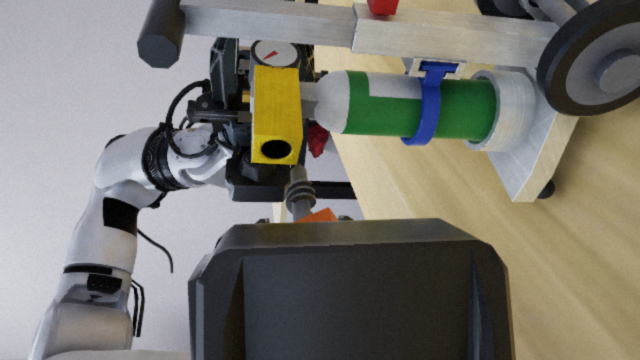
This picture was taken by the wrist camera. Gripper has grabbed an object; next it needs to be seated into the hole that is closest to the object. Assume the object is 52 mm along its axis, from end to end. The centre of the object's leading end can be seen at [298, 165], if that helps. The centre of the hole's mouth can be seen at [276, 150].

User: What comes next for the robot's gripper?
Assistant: Tilt the object's tail end 15.2° away from the camera, pivoting on its leading end. Shift the object 9 mm left and 8 mm toward the camera. Then push it straight in.
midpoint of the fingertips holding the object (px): [303, 221]
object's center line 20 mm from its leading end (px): [300, 196]
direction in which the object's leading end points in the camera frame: [-0.08, -0.64, 0.76]
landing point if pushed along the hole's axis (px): [297, 160]
